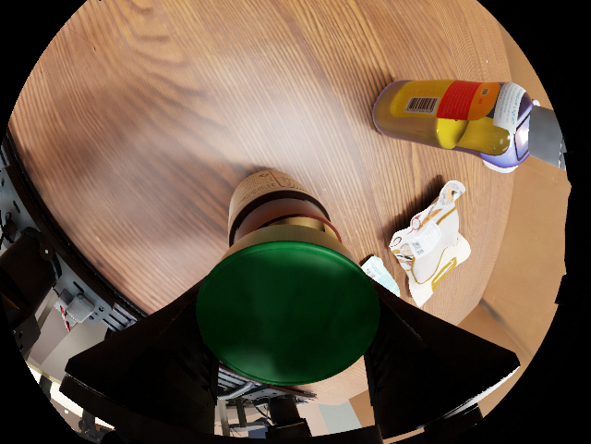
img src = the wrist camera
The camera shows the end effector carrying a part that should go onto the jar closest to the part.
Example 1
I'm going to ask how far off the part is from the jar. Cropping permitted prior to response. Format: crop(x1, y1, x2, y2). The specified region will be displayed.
crop(160, 140, 430, 410)
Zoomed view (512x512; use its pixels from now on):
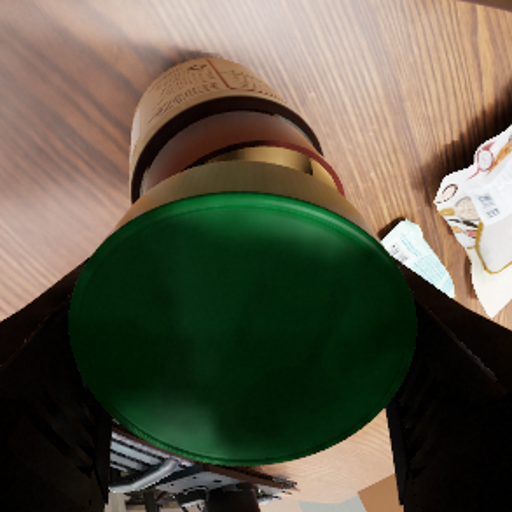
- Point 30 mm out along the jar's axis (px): [286, 316]
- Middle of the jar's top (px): [251, 236]
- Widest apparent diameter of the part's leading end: 281 px
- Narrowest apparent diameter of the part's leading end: 241 px
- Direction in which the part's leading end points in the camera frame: [-0.02, -0.18, 0.98]
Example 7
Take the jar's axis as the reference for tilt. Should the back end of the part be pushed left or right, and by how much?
Right, 9°
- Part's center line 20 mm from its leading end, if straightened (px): [268, 372]
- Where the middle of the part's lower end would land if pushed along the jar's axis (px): [222, 242]
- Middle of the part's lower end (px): [243, 303]
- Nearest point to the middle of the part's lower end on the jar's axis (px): [276, 295]
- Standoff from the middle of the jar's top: 23.2 mm
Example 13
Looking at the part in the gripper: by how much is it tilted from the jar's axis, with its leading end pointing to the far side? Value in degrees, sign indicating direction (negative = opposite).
20
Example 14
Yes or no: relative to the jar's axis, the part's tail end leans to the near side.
Yes
